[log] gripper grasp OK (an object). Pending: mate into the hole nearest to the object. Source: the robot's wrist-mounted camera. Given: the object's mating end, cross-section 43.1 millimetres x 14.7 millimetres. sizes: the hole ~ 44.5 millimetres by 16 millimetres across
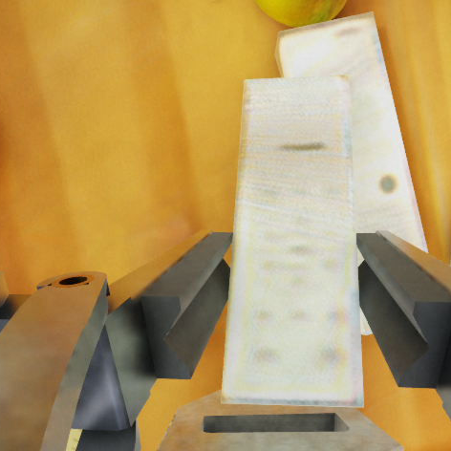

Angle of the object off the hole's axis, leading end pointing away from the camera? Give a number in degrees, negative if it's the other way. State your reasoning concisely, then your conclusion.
If it were straight, the object would be seen about 73° from end-on
It's seen about 91° from end-on
Its rear end leans 91 - 73 = 18° away from the camera, so its leading end points toward the camera
Answer: -18
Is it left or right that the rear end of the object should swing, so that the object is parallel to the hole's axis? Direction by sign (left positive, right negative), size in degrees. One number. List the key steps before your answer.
Leading end at [290, 406]
50 mm back along its center line: [293, 260]
If it were straight, that would be at [293, 245]
The difference has a component of 1.6 px right
At about 2.99 px/mm, that's 1.6 / 2.99 = 0.5 mm
Its rear end leans asin(0.5 / 50) = 1° that way, so its leading end points left
Answer: +1
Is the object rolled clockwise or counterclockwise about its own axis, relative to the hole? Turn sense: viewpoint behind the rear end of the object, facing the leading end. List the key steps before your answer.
Across its leading end, its midline runs from [222, 403] to [360, 409]
Matched to the hole, that would run from [221, 403] to [356, 409]
So it's rolled about 10° clockwise
Answer: Clockwise
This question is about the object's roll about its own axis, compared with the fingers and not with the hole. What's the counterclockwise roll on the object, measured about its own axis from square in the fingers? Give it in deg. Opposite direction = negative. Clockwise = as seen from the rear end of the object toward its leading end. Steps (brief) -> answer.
Across its leading end, its midline runs from [222, 403] to [360, 409]
Square in the fingers, that would run from [222, 403] to [360, 409]
So it's rolled about 0°
Answer: 0
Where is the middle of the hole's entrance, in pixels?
[274, 423]
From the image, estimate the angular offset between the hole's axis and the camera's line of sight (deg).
70°
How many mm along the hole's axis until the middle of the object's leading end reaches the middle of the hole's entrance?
5.4 mm
